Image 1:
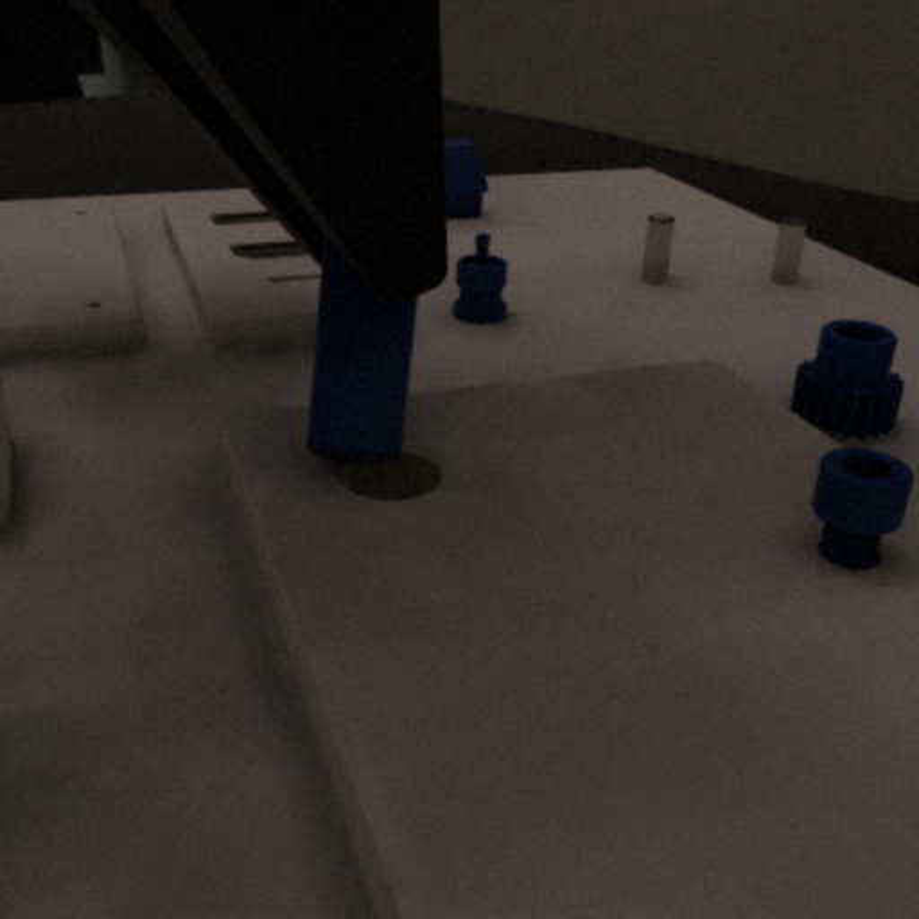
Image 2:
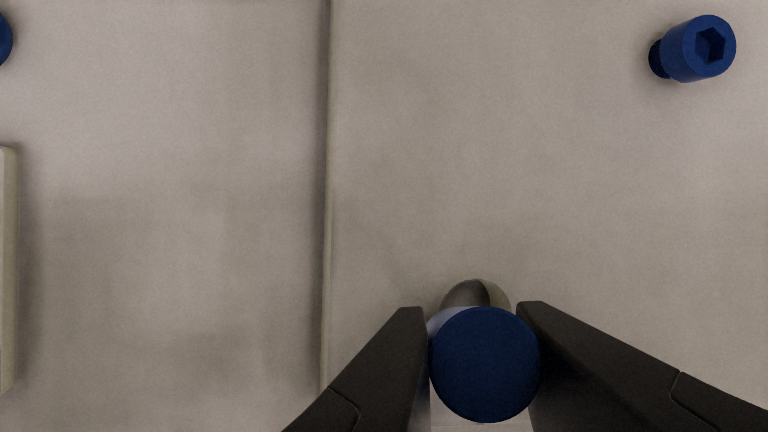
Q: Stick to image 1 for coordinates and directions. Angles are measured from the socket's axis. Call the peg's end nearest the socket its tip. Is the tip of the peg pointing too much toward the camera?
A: Yes
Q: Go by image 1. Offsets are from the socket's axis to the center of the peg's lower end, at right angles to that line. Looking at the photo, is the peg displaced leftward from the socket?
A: Yes
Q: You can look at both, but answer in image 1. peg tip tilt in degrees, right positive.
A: -6
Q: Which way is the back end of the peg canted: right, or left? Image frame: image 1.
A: It's canted right.
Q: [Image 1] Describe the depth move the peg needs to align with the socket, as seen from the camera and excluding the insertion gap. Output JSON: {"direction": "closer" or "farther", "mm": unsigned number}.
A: {"direction": "closer", "mm": 3.0}
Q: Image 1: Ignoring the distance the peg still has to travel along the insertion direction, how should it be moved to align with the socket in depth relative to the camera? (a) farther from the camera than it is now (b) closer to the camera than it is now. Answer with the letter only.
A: b
